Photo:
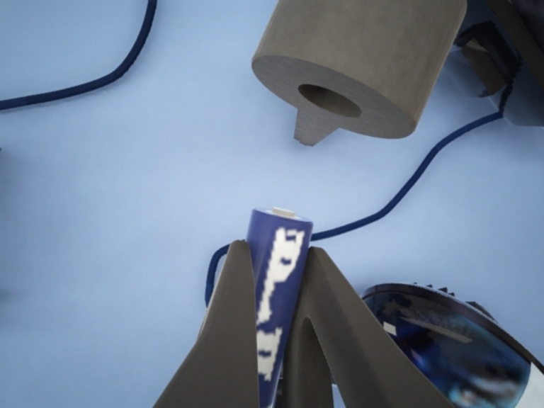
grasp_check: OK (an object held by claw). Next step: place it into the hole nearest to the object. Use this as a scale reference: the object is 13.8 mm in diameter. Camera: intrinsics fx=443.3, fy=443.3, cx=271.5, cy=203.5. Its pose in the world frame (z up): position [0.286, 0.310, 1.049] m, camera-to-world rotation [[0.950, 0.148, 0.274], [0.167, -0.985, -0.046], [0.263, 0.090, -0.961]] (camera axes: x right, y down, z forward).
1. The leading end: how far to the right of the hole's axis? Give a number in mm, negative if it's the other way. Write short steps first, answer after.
Leading end at [284, 209], hole at [329, 101]
Gap along the axis ≈ 25.5 mm
Pushed straight in, it lands at [331, 103]
Its miss has a component of 2.0 px to the right
Scale that way ≈ 4.59 px/mm
Offset = 2.0 / 4.59 = 0.4 mm
So: 0.4

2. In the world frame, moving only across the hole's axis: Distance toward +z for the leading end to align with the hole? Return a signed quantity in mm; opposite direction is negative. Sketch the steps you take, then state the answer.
Move to the right ≈ -0.4 mm, along [0.92, -0.24, 0.30]
Move away from the viewer ≈ -1.0 mm, along [0.29, -0.08, -0.95]
z: -0.4 × 0.3 + -1.0 × -0.95 = 0.8 mm
So: 0.8

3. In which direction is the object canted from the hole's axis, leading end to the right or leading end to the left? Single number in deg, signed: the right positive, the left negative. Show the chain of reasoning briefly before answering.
Leading end at [284, 209]
20 mm back along its center line: [264, 297]
If it were straight, that would be at [246, 294]
The difference has a component of 17.8 px to the right
At about 4.57 px/mm, that's 17.8 / 4.57 = 3.9 mm
Its back end leans asin(3.9 / 20) = 11° that way, so its leading end points to the left
So: -11

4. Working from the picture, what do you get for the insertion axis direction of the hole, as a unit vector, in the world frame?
[0.26, 0.97, 0.00]

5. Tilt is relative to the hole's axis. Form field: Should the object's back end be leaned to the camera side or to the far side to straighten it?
The back end should be leaned 6° to the camera side.

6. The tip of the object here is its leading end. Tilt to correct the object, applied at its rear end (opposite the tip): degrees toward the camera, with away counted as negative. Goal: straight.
6°

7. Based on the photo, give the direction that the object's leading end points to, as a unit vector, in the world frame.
[0.04, 1.00, 0.04]

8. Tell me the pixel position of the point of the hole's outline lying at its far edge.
[326, 110]

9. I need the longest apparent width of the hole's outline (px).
70 px

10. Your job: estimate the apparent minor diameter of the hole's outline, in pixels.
20 px

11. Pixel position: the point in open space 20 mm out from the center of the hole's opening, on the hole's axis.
[292, 185]

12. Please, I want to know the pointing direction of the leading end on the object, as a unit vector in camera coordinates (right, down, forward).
[0.21, -0.97, -0.08]
